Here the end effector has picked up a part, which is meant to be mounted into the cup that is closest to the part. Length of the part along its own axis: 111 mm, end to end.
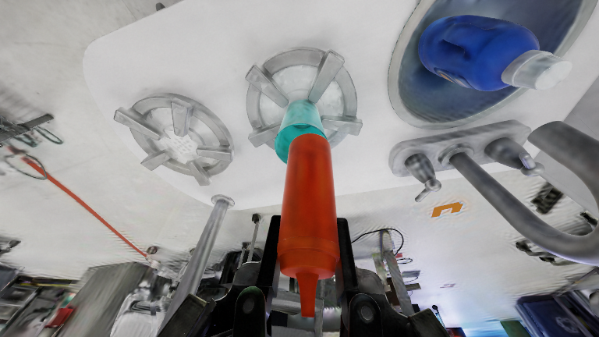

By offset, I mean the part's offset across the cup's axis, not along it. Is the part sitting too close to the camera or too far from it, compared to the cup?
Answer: Too close

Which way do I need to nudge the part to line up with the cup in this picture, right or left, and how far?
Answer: Left, 7.6 mm

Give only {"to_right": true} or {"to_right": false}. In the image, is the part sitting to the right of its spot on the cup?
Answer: {"to_right": true}

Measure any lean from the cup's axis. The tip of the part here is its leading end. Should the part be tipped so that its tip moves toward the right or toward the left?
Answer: Its tip should move toward the left.

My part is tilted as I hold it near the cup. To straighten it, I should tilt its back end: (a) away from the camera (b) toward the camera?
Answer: b
